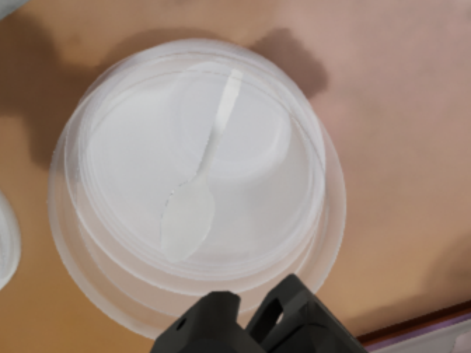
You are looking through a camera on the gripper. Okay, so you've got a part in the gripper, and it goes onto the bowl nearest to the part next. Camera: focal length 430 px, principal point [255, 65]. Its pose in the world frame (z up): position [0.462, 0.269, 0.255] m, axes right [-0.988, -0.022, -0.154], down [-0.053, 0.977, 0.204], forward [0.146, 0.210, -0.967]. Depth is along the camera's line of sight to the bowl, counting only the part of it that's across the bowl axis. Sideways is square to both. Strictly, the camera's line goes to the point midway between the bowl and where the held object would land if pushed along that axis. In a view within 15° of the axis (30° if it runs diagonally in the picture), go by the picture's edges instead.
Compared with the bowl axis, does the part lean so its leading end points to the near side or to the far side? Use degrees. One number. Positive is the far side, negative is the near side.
9
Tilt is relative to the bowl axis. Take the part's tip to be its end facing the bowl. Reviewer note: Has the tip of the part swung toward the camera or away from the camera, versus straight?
The tip has swung 9° away from the camera.
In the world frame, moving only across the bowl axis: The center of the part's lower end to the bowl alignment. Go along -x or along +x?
+x
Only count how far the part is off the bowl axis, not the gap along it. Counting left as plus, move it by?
7 mm
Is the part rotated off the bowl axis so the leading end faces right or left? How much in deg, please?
1 degree left
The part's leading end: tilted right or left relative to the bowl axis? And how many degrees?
1 degree left
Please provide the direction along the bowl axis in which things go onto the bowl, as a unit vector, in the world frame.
[0.00, 0.00, -1.00]
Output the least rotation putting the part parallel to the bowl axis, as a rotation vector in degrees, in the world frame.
[-7, 5, 0]
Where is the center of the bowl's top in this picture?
[187, 179]
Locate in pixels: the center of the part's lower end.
[196, 198]
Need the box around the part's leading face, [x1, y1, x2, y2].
[55, 52, 344, 336]
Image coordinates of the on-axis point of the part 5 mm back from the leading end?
[194, 203]
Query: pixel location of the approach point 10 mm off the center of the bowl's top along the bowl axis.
[180, 191]
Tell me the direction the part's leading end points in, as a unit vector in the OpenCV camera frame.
[0.06, -0.08, 0.99]
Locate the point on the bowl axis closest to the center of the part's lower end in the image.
[180, 190]
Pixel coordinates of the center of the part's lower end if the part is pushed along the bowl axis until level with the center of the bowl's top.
[203, 186]
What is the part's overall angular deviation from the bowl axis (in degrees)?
9
